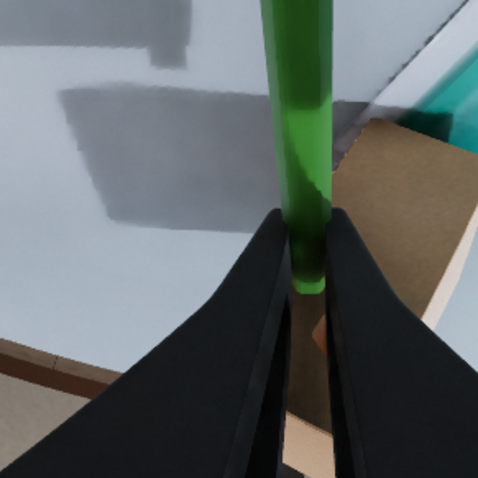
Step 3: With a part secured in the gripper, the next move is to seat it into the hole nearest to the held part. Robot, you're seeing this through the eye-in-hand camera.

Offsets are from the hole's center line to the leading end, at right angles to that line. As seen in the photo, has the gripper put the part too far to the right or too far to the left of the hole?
It has put it too far to the left.

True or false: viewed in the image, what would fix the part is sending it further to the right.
True

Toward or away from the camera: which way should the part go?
Toward the camera

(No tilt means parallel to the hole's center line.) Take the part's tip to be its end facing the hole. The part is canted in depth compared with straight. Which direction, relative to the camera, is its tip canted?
Away from the camera

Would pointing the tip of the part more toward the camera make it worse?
No

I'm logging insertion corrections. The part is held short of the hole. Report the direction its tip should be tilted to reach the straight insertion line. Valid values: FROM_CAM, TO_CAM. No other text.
TO_CAM
